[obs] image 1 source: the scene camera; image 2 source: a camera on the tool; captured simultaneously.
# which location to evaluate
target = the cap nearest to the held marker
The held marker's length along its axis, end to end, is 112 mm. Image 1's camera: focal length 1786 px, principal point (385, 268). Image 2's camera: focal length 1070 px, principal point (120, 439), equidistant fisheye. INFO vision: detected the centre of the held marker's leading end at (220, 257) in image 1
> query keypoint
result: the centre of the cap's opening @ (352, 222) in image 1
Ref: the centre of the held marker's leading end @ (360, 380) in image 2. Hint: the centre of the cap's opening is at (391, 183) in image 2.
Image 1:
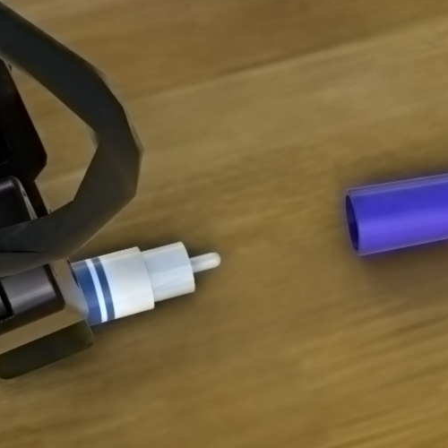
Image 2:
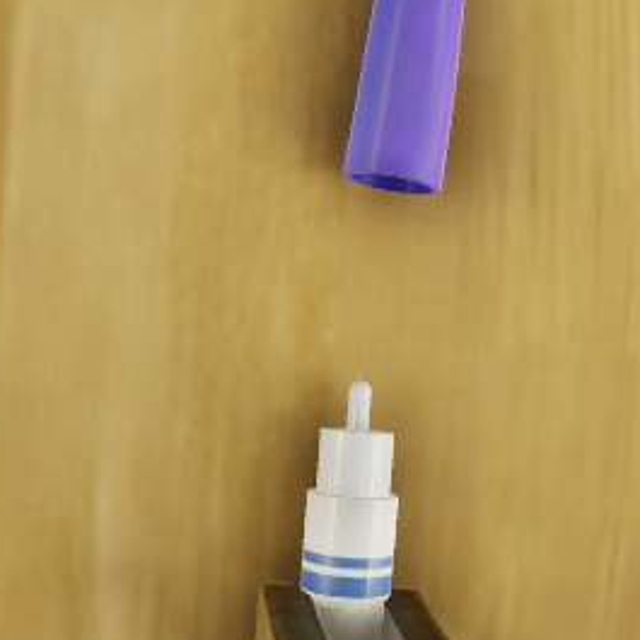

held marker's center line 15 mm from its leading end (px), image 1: (155, 275)
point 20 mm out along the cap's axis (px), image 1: (264, 238)
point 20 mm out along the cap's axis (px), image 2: (369, 313)
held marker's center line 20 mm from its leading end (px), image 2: (351, 510)
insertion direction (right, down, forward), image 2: [0.18, -0.98, -0.11]
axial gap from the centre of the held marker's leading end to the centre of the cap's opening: 30 mm
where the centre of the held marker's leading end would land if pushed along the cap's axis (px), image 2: (395, 187)
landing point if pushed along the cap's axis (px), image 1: (353, 234)
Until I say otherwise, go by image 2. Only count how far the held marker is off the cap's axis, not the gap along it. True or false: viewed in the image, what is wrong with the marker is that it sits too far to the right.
True
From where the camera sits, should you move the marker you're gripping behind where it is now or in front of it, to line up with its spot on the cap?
In front
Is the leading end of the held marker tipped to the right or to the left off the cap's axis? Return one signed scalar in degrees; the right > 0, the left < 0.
-7.5
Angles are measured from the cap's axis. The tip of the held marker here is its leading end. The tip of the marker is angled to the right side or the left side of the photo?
It is angled to the left side.
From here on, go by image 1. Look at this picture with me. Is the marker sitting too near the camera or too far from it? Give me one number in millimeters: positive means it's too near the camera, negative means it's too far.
-1 mm
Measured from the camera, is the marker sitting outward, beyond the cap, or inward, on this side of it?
Outward
